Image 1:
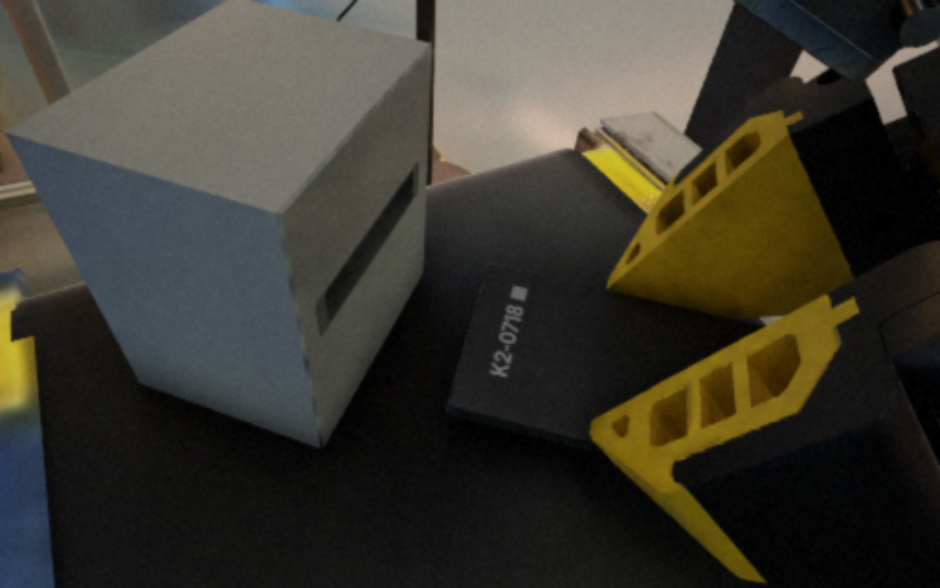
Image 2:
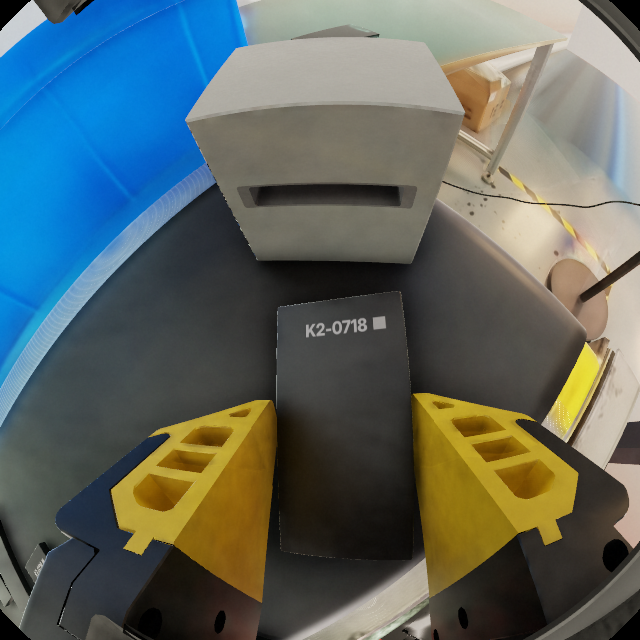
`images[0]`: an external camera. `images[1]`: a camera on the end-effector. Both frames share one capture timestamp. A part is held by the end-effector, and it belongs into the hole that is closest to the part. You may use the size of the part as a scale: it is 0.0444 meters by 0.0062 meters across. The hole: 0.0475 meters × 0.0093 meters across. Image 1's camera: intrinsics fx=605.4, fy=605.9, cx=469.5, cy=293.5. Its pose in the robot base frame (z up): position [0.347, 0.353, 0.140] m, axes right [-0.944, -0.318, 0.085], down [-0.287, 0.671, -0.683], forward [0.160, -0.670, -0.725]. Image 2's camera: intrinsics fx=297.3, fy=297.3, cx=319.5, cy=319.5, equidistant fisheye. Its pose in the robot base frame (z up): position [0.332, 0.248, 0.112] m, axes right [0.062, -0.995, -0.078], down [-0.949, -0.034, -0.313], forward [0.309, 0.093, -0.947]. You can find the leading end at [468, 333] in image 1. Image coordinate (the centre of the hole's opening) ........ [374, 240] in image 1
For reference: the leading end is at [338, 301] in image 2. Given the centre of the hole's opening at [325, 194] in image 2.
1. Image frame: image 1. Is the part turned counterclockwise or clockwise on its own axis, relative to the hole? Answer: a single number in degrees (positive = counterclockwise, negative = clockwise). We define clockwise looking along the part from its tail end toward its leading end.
12.8
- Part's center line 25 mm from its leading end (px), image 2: [341, 372]

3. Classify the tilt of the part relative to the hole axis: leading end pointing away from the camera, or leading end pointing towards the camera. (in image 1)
Towards

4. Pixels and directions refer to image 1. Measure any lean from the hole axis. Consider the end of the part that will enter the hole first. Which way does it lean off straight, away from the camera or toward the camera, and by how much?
Toward the camera, 3.3°

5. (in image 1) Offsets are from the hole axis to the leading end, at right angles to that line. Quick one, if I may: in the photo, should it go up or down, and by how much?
Up, 15.5 mm
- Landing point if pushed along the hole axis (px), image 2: [340, 242]
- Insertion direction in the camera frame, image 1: [-0.94, -0.29, 0.16]

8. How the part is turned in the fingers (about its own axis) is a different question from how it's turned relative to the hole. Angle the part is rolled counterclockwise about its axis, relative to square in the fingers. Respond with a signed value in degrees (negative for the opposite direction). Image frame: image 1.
13.2
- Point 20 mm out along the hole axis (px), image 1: [454, 263]

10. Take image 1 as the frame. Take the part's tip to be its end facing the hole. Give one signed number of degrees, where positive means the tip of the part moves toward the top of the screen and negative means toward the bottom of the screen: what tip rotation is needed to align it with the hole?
3.5

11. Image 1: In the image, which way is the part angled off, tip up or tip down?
Tip down
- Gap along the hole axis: 24.7 mm
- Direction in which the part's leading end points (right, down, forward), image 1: [-0.97, -0.23, 0.10]
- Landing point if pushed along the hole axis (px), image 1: [383, 306]
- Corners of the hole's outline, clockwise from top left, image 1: [413, 169], [412, 198], [328, 323], [324, 294]

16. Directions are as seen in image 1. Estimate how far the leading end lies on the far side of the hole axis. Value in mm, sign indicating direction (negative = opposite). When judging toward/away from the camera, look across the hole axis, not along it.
23.3

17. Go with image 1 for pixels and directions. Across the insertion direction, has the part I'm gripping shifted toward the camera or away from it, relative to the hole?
It has shifted away from the camera.
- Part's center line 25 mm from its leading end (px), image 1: [560, 356]
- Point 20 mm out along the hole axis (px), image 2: [322, 248]

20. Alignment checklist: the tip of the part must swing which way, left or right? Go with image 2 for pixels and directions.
right
